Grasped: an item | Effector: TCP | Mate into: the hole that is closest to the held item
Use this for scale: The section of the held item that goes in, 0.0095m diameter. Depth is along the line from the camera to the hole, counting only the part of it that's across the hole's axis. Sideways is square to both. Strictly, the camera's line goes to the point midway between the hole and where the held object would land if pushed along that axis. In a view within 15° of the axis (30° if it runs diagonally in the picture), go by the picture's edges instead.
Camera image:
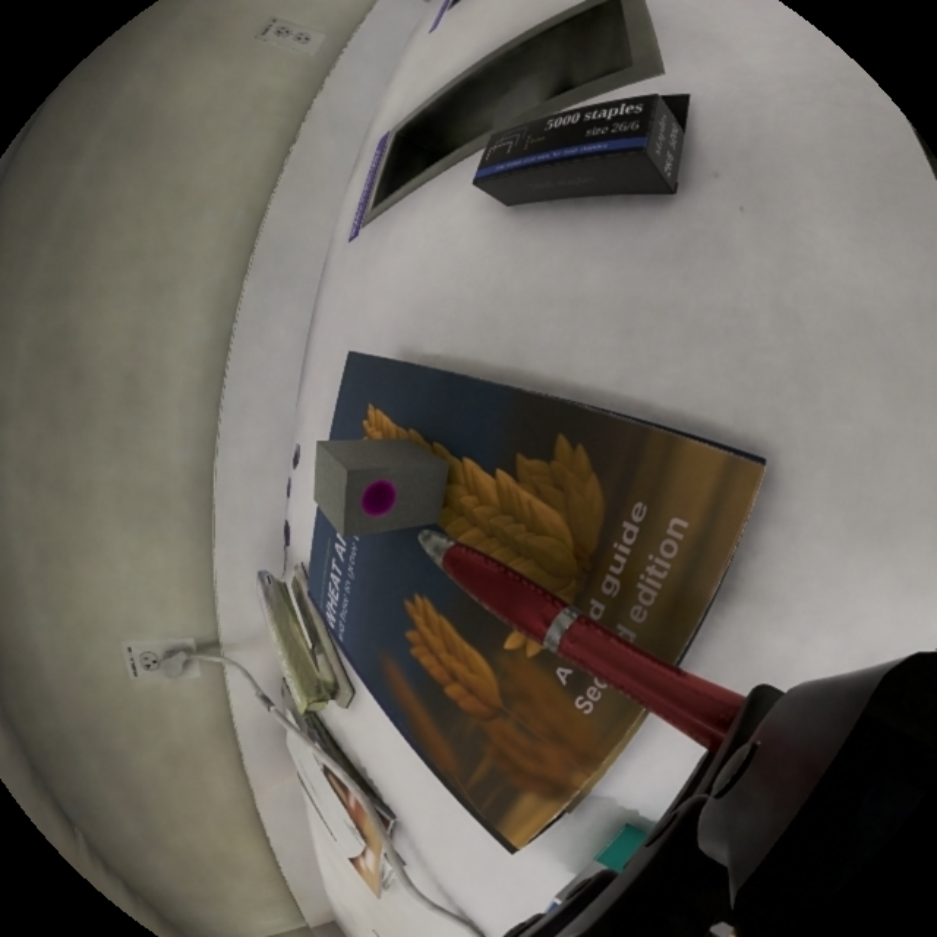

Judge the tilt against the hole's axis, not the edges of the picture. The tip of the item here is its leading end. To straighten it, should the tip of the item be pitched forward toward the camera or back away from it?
The tip should be pitched back away from the camera.

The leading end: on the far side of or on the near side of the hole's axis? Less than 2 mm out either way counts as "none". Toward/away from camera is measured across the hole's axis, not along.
Far side

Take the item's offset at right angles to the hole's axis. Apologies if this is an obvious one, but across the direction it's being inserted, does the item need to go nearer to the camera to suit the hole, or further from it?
nearer

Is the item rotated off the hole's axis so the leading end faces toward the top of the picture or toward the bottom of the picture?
Down

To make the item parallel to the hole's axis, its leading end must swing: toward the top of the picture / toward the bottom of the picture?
Up
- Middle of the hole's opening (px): (379,498)
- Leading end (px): (422,535)
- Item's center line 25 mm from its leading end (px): (477,573)
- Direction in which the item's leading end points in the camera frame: [-0.67, -0.31, 0.67]
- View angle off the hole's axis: 36°
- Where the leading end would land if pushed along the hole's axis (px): (386,502)
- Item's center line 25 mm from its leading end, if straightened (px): (472,577)
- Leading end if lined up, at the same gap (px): (415,530)
